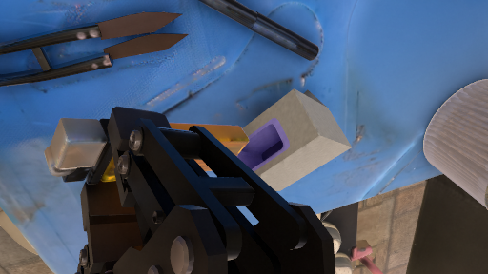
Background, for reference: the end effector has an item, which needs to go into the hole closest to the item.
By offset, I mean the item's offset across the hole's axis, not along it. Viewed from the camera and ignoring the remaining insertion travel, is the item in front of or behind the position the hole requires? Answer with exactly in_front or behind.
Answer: behind
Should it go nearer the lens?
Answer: Yes
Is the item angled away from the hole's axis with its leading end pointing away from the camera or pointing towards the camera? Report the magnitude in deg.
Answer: Towards, 3.8°
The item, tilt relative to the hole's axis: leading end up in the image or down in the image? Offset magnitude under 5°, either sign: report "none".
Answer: Up
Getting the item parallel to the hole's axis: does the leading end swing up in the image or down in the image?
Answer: Down
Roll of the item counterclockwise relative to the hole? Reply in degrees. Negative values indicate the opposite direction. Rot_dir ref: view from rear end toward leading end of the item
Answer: +9.4
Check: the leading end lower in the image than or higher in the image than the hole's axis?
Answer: Lower
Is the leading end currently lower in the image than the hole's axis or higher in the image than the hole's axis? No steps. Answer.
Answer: Lower
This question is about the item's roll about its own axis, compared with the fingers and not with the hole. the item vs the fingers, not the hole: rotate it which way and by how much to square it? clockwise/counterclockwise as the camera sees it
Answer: counterclockwise, 7.3°
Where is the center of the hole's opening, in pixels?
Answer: (258, 148)
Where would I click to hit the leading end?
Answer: (233, 147)
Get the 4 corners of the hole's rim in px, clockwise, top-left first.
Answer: (235, 149), (272, 122), (285, 146), (245, 173)
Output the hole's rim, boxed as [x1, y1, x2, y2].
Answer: [235, 122, 285, 173]
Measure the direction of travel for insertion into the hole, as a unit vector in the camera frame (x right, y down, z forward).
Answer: [0.59, 0.14, 0.79]
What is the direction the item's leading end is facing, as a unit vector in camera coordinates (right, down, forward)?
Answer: [0.66, 0.00, 0.75]
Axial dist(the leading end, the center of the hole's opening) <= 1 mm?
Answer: No
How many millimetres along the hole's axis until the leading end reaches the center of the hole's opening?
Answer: 19.3 mm
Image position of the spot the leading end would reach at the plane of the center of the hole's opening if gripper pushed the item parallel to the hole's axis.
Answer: (255, 152)
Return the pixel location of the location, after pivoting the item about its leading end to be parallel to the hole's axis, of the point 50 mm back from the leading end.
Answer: (152, 132)
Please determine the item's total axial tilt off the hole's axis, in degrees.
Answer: 9.4°
